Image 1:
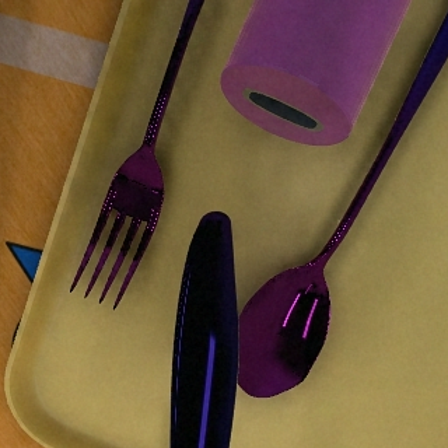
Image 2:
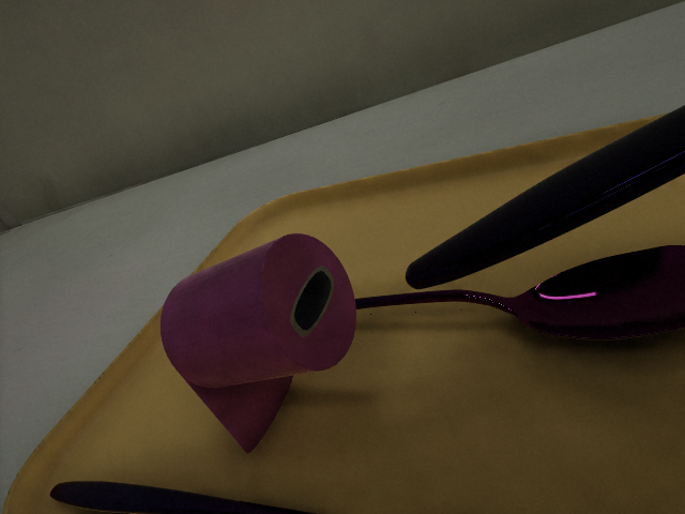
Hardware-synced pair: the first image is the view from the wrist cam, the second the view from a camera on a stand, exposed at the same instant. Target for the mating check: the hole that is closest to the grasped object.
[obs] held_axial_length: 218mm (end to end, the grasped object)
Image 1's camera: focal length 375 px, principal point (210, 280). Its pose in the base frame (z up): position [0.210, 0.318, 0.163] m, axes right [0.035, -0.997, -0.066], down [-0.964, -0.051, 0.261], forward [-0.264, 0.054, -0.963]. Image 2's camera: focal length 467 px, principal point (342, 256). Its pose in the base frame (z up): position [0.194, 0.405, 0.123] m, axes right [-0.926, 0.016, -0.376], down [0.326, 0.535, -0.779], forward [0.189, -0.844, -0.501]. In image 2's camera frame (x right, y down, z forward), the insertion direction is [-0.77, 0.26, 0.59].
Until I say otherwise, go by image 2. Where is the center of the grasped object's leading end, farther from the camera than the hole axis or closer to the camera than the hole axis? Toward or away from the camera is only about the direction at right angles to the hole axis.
Closer

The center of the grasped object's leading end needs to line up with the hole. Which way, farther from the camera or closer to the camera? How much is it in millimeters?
Farther, 5 mm

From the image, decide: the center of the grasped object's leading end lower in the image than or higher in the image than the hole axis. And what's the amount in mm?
Lower, 2 mm

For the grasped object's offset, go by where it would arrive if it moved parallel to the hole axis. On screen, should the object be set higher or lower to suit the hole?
higher

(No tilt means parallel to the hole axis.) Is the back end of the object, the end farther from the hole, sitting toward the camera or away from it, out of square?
Away from it

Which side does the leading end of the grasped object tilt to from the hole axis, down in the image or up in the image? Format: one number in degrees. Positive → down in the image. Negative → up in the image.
11.3

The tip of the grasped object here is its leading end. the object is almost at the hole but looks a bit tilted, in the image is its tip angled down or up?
its tip is angled down.

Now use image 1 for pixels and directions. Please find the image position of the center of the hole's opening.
(282, 110)

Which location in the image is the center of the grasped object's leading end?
(216, 210)

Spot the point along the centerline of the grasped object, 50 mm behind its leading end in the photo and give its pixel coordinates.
(202, 395)

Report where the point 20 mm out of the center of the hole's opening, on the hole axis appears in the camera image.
(251, 181)

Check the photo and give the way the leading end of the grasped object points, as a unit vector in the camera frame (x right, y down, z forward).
[0.08, -1.00, -0.06]

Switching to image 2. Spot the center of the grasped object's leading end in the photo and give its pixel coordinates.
(406, 280)

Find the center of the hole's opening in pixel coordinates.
(313, 299)

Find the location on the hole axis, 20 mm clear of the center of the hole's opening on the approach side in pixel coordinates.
(374, 281)

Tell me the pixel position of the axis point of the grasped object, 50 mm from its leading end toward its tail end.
(644, 157)

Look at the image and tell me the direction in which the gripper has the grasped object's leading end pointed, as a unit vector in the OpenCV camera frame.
[-0.83, 0.46, 0.31]

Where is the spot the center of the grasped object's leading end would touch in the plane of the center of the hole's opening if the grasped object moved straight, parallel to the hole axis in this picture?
(303, 309)

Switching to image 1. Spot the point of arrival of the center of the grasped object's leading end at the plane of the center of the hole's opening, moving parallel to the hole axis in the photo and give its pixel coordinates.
(266, 100)

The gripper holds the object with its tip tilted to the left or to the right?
The tip is tilted to the left.

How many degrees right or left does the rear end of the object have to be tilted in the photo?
19.8° left.
